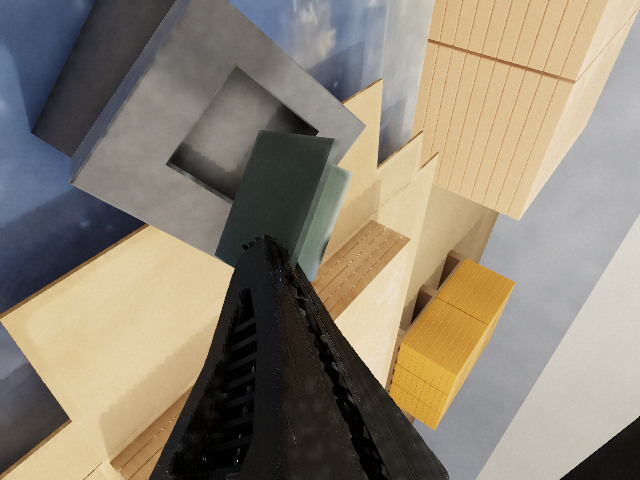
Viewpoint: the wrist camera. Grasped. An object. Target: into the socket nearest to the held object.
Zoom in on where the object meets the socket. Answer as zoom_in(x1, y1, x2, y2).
zoom_in(90, 0, 410, 320)
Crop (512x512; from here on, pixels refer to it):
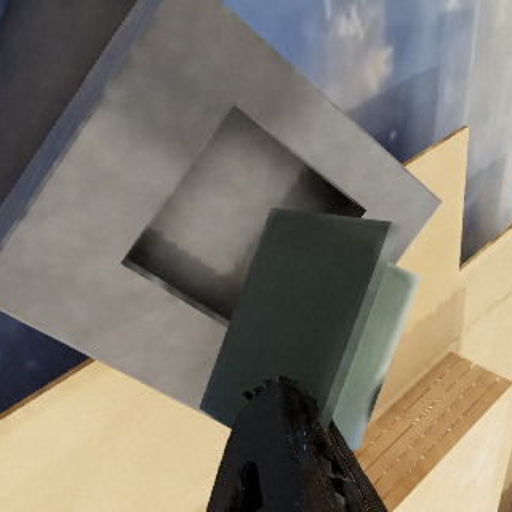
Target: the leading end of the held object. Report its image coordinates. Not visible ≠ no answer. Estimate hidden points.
[315, 337]
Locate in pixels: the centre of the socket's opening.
[250, 235]
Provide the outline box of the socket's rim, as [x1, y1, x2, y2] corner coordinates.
[120, 100, 366, 350]
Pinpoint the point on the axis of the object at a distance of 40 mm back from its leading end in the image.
[424, 378]
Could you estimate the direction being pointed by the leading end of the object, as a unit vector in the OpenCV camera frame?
[-0.57, -0.24, 0.79]
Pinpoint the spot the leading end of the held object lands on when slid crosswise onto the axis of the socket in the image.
[288, 272]
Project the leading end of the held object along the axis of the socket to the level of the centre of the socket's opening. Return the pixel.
[275, 294]
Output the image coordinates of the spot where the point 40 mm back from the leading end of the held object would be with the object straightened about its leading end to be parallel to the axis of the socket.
[389, 418]
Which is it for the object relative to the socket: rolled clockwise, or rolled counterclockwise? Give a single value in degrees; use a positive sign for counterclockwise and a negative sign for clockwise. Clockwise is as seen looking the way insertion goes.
11.0
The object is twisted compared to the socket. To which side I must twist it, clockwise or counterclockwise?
Clockwise
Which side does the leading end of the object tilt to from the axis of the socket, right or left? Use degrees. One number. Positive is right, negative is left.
-11.2
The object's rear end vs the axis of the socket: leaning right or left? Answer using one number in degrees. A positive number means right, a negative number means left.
11.2
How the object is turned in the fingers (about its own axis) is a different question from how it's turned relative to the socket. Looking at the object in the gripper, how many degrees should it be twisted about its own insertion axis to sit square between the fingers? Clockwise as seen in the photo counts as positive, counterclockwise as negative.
-2.1°
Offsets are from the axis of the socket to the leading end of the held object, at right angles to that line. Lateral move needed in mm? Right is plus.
-5.5 mm
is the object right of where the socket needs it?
yes
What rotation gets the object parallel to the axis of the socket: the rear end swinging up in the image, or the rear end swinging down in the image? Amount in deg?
Down, 9.0°
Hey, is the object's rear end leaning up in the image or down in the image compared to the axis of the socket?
Up
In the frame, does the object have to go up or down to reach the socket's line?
It has to go up in the frame.
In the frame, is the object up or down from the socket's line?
It's down from the line in the frame.
